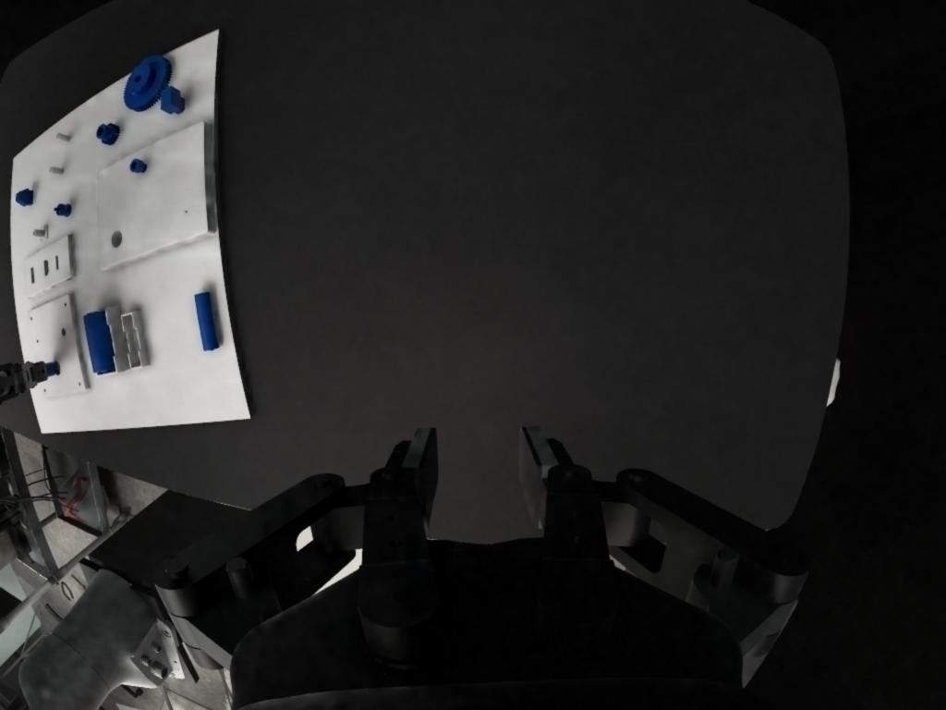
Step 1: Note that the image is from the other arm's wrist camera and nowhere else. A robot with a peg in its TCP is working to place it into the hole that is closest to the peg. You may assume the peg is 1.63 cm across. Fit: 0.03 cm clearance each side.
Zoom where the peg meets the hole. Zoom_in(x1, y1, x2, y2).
zoom_in(0, 320, 100, 420)
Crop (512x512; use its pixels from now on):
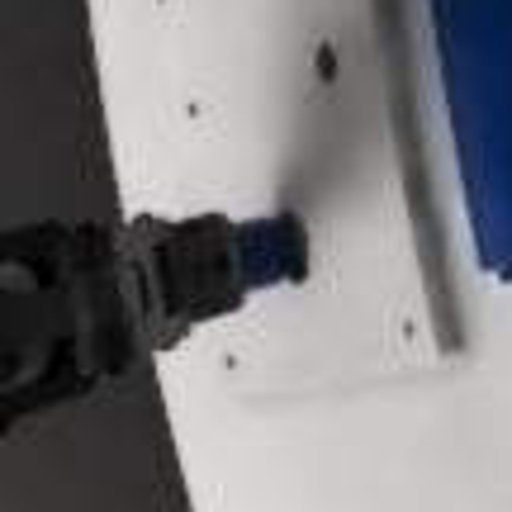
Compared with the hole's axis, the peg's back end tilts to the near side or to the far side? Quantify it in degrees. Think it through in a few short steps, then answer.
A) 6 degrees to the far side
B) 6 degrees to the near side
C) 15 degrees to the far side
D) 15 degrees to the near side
If it were straight, the peg would be seen about 58° from end-on
It's seen about 43° from end-on
Its back end leans 58 - 43 = 15° to the near side, so its leading end points to the far side
Answer: D
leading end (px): (268, 251)
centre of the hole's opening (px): (290, 246)
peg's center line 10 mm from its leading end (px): (243, 257)
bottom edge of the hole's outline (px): (299, 283)
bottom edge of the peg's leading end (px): (275, 286)
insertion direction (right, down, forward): [-0.01, -0.18, 0.98]
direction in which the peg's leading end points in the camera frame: [-0.26, -0.10, 0.96]
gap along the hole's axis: 2.9 mm
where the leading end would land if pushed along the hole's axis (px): (276, 248)
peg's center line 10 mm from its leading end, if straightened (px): (237, 260)
